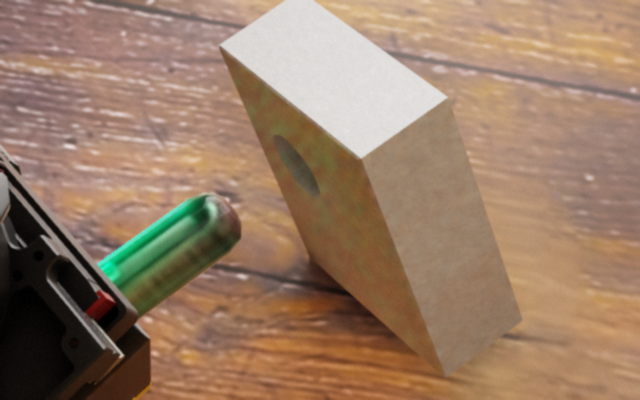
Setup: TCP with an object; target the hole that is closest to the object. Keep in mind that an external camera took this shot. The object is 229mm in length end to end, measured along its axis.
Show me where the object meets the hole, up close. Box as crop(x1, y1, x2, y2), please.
crop(120, 90, 380, 350)
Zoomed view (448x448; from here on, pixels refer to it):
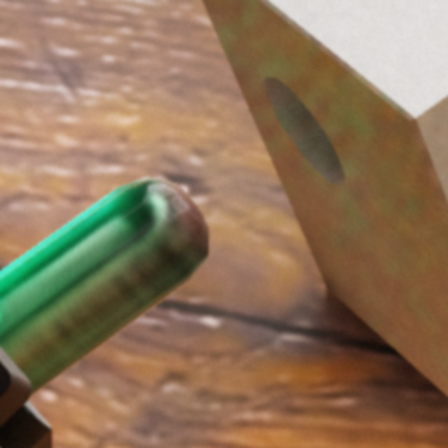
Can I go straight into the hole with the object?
Yes. It's lined up and straight, so push it straight in.
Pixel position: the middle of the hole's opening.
[304, 131]
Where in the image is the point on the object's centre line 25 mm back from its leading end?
[65, 297]
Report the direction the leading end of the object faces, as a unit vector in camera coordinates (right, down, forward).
[0.78, -0.57, 0.26]
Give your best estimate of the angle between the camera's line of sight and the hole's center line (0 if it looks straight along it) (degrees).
76 deg
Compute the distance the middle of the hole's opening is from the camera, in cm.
53.0 cm
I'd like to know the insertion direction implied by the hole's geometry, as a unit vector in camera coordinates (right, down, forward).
[0.79, -0.56, 0.24]
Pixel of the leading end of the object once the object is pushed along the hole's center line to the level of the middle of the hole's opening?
[302, 129]
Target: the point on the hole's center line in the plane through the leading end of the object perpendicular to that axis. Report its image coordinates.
[194, 208]
